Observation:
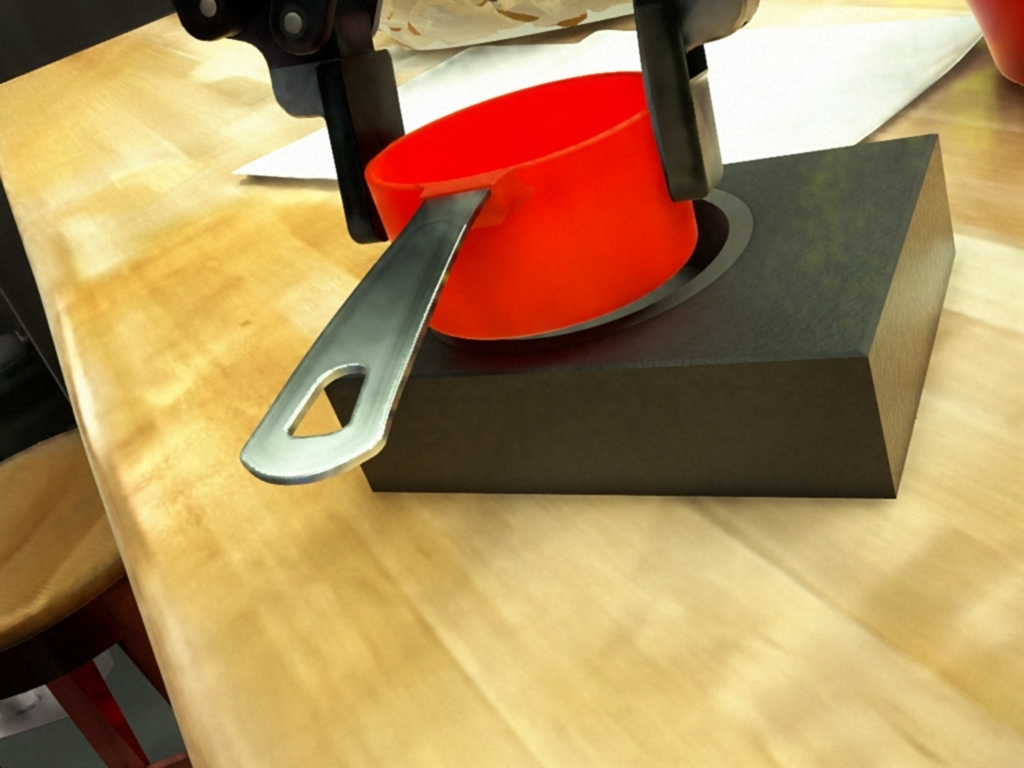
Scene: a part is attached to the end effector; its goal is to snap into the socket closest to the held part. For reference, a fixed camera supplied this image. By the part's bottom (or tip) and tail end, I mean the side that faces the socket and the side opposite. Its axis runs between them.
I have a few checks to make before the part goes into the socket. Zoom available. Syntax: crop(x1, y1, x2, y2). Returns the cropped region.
crop(240, 80, 800, 640)
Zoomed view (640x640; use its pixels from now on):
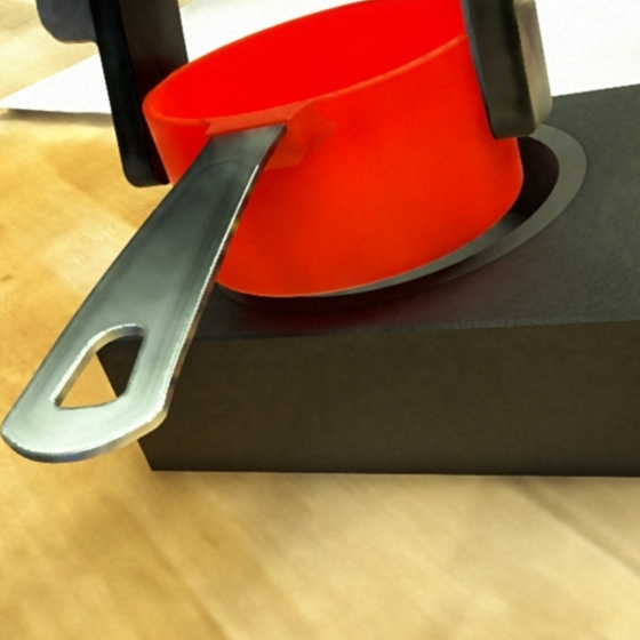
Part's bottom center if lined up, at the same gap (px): x=384, y=180

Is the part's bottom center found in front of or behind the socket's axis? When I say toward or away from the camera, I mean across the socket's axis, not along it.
In front

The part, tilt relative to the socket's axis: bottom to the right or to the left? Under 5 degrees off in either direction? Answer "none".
none
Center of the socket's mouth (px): x=393, y=207
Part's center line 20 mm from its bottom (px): x=333, y=120
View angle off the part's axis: 69 degrees
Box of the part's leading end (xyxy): [208, 156, 523, 301]
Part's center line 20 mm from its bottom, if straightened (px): x=329, y=123
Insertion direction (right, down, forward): [0.31, 0.83, 0.47]

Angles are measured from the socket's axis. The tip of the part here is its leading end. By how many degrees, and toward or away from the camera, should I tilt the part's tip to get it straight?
3 degrees, away from the camera.

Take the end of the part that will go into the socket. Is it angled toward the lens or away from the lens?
Toward the lens
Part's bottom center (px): x=362, y=222
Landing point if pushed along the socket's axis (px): x=372, y=250
